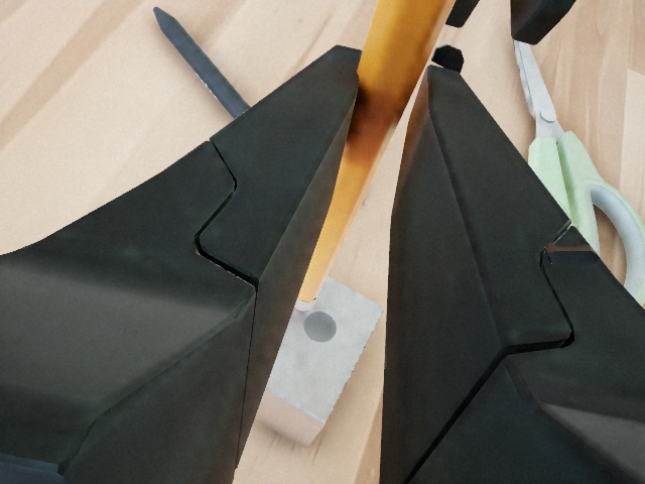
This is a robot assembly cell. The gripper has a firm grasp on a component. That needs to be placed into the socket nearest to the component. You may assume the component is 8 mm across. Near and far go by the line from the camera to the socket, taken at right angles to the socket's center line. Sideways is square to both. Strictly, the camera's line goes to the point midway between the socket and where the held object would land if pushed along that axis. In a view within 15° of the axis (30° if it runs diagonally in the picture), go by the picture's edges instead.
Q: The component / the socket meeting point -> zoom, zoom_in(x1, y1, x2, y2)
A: zoom_in(230, 220, 380, 370)
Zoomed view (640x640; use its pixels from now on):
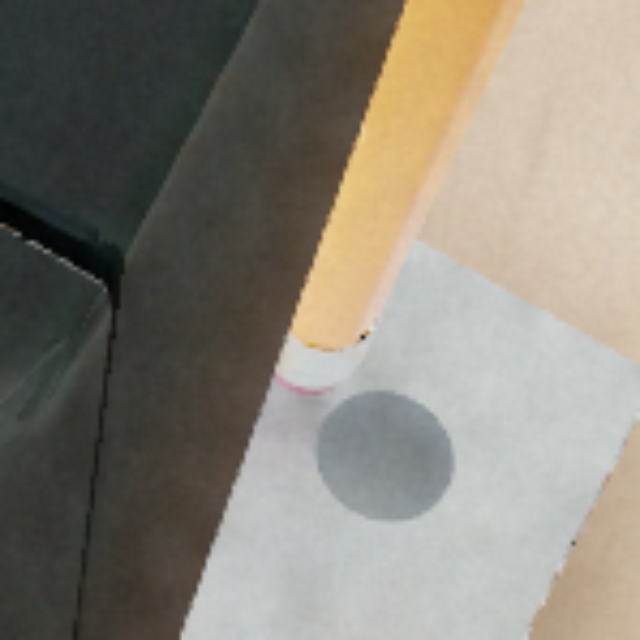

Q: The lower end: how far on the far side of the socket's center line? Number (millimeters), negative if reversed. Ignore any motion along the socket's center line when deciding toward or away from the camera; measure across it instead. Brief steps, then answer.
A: Lower end at x=307, y=355, socket at x=385, y=455
Gap along the axis ≈ 3.3 mm
Pushed straight in, it lands at x=300, y=373
Its miss has a component of 39.3 px to the far side
Scale that way ≈ 11.53 px/mm
Offset = 39.3 / 11.53 = 3.4 mm
=> 3.4

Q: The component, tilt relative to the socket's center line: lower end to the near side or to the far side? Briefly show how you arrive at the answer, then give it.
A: If it were straight, the component would be seen about 28° from end-on
It's seen about 13° from end-on
Its upper end leans 28 - 13 = 15° to the near side, so its lower end points to the far side
=> far side

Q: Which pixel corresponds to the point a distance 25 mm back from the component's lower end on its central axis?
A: x=337, y=275

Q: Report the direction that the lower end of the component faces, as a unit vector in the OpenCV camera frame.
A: [-0.11, 0.31, 0.94]
